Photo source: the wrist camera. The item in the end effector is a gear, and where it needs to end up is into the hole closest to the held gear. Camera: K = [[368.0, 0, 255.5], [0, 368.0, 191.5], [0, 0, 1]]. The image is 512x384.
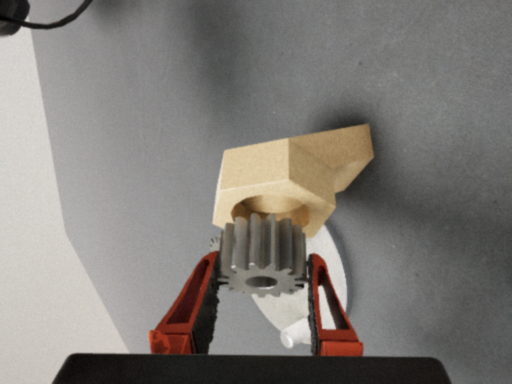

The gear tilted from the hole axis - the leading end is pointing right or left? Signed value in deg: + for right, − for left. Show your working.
Leading end at [263, 234]
20 mm back along its center line: [262, 272]
If it were straight, that would be at [261, 272]
The difference has a component of 0.3 px right
At about 2.11 px/mm, that's 0.3 / 2.11 = 0.1 mm
Its back end leans asin(0.1 / 20) = 0° that way
So: 0
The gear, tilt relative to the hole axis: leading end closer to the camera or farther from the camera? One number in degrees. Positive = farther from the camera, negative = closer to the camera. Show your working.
Leading end at [263, 234]
20 mm back along its center line: [262, 272]
If it were straight, that would be at [261, 272]
The difference has a component of 0.2 px closer to the camera
At about 0.8 px/mm, that's 0.2 / 0.8 = 0.2 mm
Its back end leans asin(0.2 / 20) = 1° that way, so its leading end points farther from the camera
So: 1
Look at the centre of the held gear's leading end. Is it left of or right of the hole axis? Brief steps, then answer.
Leading end at [263, 234], hole at [271, 216]
Gap along the axis ≈ 13.3 mm
Pushed straight in, it lands at [263, 212]
Its miss has a component of 7.4 px left
Scale that way ≈ 1.89 px/mm
Offset = 7.4 / 1.89 = 3.9 mm
So: Left
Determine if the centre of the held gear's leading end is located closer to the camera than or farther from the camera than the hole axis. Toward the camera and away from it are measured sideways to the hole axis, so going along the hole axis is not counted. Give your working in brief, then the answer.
Leading end at [263, 234], hole at [271, 216]
Gap along the axis ≈ 13.3 mm
Pushed straight in, it lands at [263, 212]
Its miss has a component of 4.3 px closer to the camera
Scale that way ≈ 0.96 px/mm
Offset = 4.3 / 0.96 = 4.5 mm
So: Closer
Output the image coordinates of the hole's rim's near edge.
[272, 194]
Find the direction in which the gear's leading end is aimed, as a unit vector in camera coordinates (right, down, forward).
[0.04, -0.82, 0.57]
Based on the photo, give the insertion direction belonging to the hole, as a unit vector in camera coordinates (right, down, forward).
[0.04, -0.83, 0.56]
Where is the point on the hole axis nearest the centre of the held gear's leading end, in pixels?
[270, 238]
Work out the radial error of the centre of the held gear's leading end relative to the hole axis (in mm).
5.9
